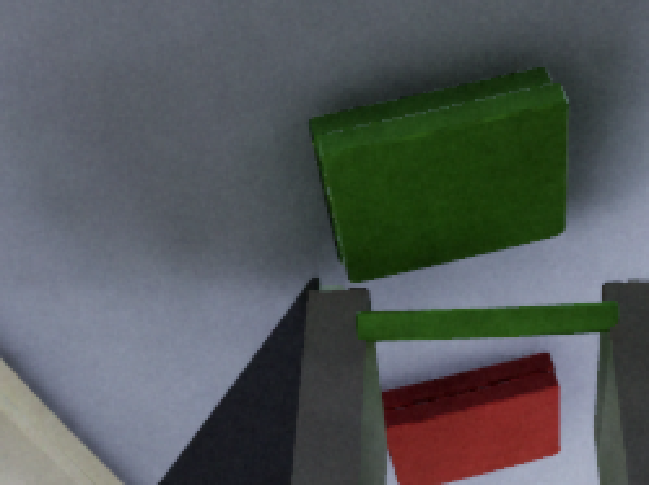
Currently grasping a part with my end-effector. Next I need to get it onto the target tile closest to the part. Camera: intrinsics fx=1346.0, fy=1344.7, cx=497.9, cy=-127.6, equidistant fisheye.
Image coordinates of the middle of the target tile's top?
(453, 200)

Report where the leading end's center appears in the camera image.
(484, 309)

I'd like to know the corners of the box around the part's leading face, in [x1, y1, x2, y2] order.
[354, 301, 620, 313]

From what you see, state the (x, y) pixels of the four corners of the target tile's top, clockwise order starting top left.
(319, 156), (571, 99), (567, 235), (348, 287)

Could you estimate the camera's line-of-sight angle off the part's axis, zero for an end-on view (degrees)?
89 degrees

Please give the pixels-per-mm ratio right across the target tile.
9.3

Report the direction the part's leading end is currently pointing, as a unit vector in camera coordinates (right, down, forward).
[-0.04, -0.94, 0.33]

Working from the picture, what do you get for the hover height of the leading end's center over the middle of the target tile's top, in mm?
10.8 mm

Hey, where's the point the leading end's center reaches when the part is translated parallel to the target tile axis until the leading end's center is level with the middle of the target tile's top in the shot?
(459, 227)

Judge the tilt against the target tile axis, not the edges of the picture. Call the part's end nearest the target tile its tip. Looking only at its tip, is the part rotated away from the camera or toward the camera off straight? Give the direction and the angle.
Toward the camera, 28°

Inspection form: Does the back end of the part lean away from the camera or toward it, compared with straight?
The back end leans 28° away from the camera.

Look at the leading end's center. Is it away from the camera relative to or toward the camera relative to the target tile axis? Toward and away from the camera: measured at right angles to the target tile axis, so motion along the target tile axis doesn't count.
Away

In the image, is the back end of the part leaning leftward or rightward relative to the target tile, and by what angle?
Leftward, 15°

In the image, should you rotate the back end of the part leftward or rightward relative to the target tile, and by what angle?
Rightward, 15°

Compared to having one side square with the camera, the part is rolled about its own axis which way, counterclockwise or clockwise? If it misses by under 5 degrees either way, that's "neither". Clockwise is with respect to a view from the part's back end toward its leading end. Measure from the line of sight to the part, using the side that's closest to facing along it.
neither
